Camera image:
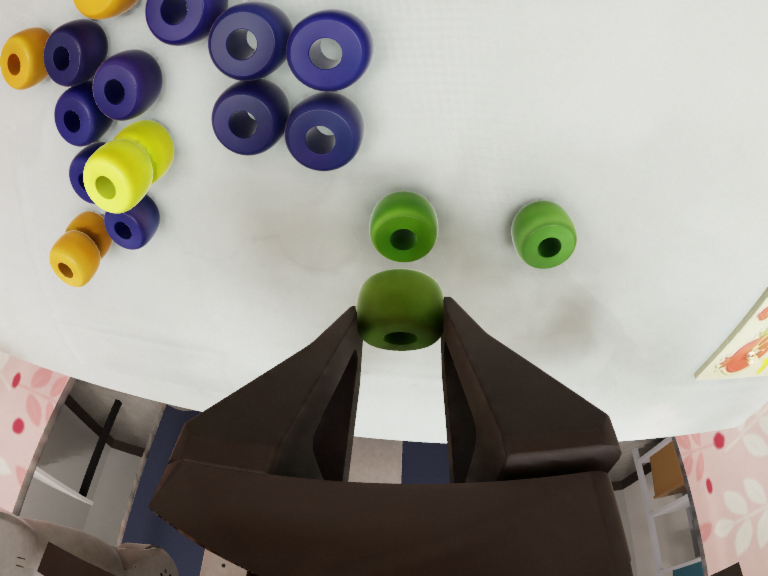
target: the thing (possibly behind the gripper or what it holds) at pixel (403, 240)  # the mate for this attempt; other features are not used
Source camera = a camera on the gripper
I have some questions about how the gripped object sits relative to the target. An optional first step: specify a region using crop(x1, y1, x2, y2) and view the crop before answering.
crop(280, 170, 510, 400)
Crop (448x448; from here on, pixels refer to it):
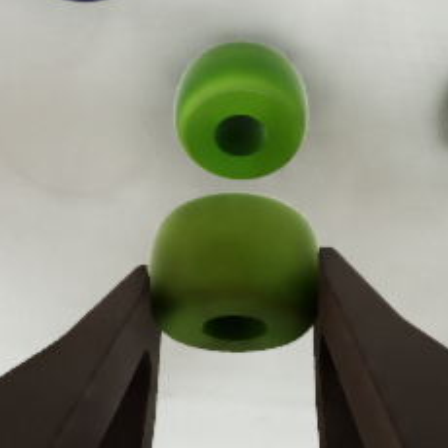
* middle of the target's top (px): x=240, y=136
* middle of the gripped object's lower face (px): x=235, y=226
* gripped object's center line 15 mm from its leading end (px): x=234, y=308
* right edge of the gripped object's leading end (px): x=311, y=227
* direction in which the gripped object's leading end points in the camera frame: [0.03, -0.88, 0.48]
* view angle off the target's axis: 37 degrees
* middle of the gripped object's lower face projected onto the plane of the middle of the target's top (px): x=238, y=118
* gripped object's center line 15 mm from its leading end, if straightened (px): x=233, y=293

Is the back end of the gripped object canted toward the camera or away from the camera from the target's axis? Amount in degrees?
away, 17 degrees

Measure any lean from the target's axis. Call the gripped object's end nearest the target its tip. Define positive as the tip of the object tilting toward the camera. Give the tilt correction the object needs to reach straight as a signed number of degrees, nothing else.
-17

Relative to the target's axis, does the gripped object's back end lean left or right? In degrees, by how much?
right, 1 degree

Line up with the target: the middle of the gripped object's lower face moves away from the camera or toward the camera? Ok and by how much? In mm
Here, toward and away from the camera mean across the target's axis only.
away, 4 mm

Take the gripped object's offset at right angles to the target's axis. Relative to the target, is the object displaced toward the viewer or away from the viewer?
Toward the viewer
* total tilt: 17 degrees
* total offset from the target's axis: 4 mm
